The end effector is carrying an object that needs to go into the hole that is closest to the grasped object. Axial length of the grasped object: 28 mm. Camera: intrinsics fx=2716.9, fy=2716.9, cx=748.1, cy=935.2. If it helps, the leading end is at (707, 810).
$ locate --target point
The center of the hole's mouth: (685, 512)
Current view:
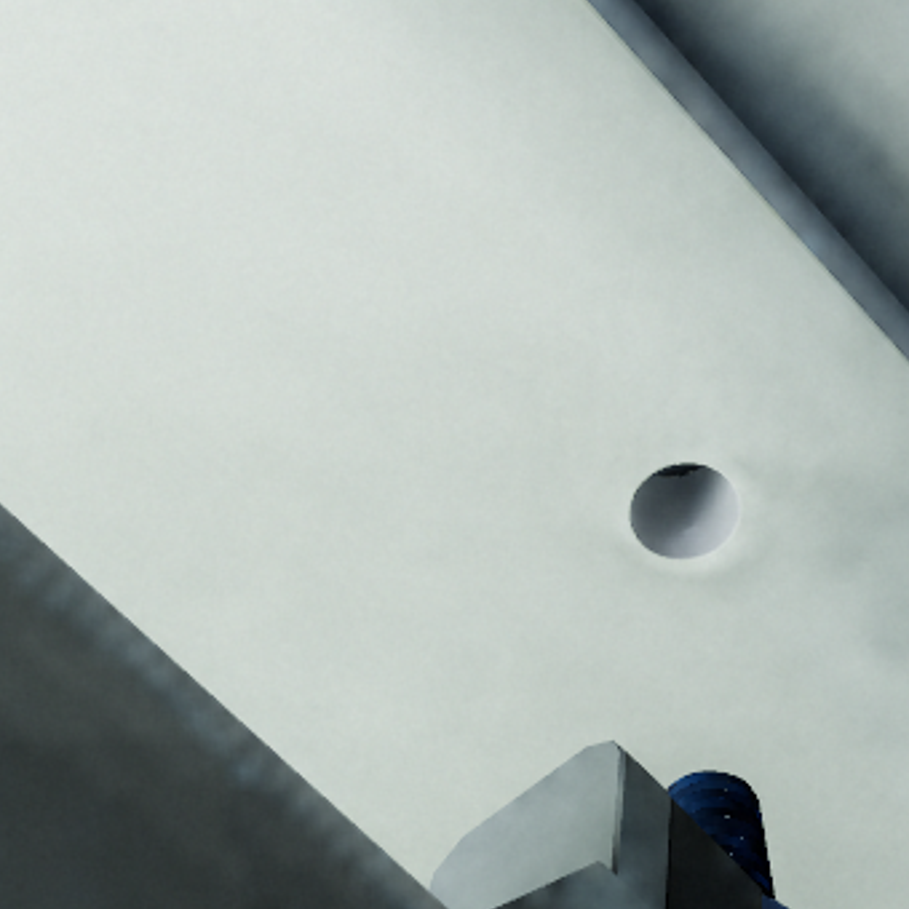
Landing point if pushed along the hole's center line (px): (672, 601)
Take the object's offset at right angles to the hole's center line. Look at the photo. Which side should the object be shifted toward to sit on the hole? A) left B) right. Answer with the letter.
B
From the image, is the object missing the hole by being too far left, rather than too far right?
Yes
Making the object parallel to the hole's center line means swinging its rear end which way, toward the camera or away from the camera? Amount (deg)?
5° away
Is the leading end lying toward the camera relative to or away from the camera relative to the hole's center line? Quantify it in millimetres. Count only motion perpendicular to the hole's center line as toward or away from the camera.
8.3 mm away
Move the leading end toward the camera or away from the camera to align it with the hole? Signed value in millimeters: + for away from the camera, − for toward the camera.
-8.3
